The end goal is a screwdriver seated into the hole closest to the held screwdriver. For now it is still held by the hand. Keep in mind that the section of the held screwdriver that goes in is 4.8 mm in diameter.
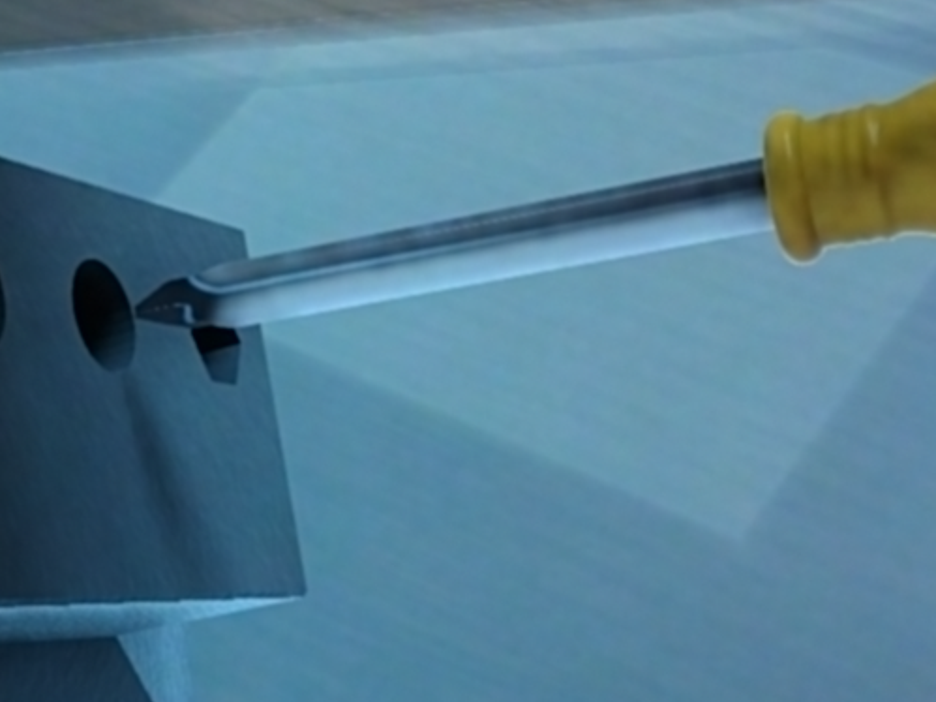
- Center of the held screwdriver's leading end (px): (137, 313)
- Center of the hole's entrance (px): (104, 316)
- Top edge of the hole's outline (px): (87, 258)
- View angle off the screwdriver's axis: 65°
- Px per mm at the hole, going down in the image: 13.0
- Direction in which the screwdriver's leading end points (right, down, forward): [-0.90, 0.13, 0.42]
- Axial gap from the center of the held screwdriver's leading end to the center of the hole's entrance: 3.0 mm
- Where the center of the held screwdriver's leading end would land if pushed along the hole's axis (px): (104, 322)
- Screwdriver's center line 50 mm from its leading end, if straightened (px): (785, 125)
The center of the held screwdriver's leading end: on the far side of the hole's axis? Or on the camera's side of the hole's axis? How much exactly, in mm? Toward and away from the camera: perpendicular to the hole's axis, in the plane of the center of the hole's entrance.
Camera's side, 0.3 mm
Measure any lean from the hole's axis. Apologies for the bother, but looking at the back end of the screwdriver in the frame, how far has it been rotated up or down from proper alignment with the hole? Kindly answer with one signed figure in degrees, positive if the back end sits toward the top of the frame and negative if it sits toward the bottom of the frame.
-5°
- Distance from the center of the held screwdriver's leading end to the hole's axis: 0.6 mm
